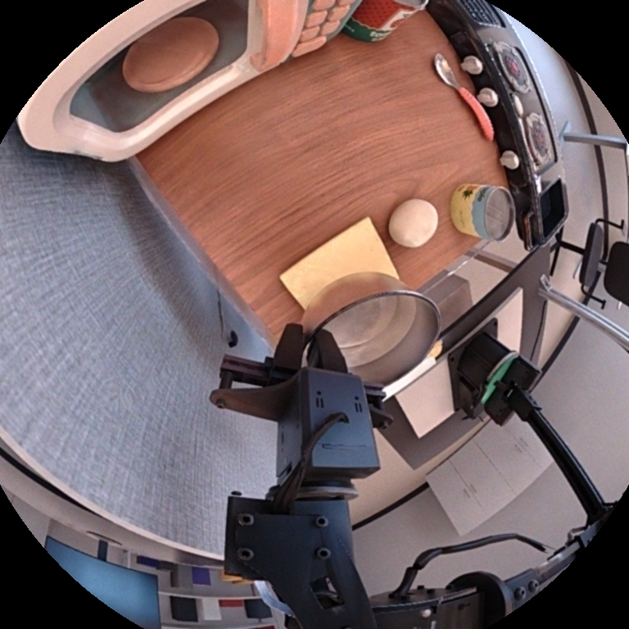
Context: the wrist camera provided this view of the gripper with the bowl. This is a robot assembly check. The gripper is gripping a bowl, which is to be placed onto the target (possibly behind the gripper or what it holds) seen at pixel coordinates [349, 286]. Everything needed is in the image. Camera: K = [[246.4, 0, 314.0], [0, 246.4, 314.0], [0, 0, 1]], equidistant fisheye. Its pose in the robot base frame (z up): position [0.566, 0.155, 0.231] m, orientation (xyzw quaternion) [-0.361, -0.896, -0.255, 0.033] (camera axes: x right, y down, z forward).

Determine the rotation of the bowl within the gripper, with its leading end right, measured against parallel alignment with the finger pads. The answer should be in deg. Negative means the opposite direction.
-10
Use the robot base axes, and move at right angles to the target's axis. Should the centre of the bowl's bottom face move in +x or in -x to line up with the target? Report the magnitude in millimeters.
-x, 16.1 mm
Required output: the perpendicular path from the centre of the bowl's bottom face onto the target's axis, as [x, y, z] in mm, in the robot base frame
[-16.1, 0.6, 0.0]
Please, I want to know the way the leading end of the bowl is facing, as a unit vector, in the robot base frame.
[-0.18, -0.17, -0.97]
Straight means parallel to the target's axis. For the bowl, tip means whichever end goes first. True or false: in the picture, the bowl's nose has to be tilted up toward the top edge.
False
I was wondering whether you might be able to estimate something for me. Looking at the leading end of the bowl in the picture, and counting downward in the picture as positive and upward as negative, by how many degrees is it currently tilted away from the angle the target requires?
-14°
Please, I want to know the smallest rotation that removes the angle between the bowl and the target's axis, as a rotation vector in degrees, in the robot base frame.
[10, -11, 0]
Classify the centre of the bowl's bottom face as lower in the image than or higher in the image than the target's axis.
Lower
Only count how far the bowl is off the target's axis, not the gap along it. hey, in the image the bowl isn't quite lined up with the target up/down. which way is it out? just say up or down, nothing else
down
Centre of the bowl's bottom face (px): (354, 314)
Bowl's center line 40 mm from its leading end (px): (370, 347)
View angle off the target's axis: 30°
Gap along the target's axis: 43.7 mm
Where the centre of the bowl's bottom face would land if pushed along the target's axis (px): (338, 296)
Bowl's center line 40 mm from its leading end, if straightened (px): (374, 337)
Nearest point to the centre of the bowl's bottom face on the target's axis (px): (368, 302)
